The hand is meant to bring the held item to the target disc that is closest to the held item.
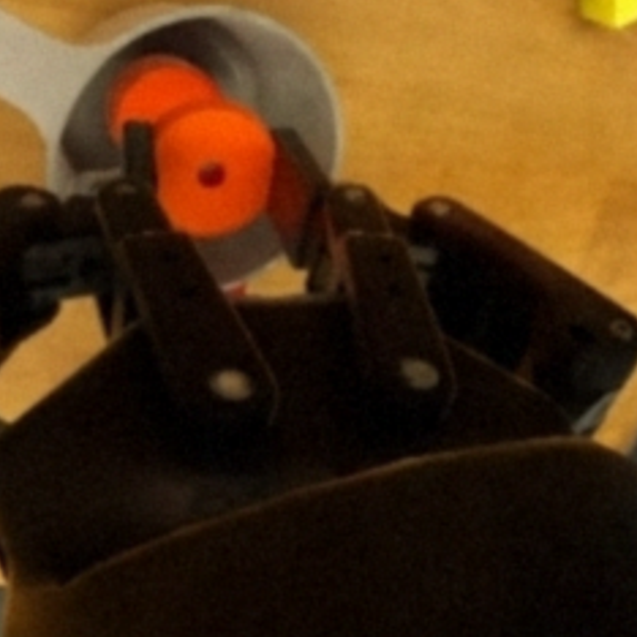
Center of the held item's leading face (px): (205, 160)
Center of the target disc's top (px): (172, 122)
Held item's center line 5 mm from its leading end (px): (207, 168)
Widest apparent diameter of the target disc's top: 116 px
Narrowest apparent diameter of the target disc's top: 105 px
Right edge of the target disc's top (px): (226, 120)
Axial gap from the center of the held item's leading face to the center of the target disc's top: 34 mm
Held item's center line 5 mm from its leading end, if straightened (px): (211, 166)
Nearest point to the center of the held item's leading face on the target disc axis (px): (203, 160)
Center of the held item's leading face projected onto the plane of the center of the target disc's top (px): (173, 122)

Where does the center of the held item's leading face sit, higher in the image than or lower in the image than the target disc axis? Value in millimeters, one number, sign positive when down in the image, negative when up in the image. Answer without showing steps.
0

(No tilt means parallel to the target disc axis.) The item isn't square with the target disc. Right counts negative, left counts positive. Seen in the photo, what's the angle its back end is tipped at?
9.6°

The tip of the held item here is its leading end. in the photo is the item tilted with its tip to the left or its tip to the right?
right
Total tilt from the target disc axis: 11.0 degrees
